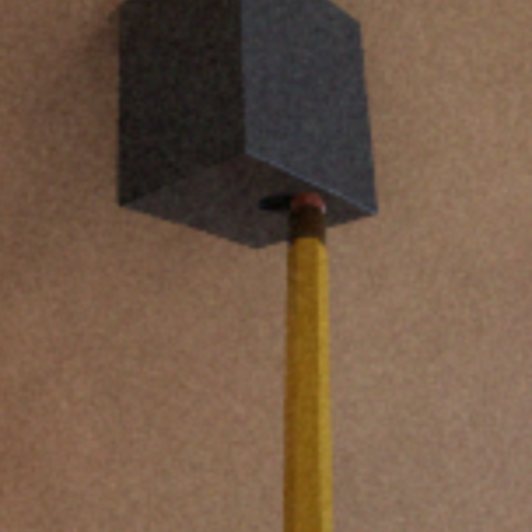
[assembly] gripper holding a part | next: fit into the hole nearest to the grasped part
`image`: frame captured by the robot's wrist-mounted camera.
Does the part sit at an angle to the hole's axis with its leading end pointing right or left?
right

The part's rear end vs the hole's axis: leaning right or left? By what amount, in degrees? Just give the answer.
left, 3°

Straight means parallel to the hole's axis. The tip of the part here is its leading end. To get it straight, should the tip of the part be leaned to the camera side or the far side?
Lean it 27° to the camera side.

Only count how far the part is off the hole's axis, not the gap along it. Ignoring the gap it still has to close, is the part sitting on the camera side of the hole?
Yes

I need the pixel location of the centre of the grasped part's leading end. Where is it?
[307, 203]

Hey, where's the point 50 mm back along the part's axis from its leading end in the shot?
[307, 398]

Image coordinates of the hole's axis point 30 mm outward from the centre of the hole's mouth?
[288, 333]

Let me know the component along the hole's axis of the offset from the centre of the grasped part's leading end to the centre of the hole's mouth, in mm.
4.2 mm

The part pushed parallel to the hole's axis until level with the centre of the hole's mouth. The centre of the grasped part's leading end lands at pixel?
[306, 185]
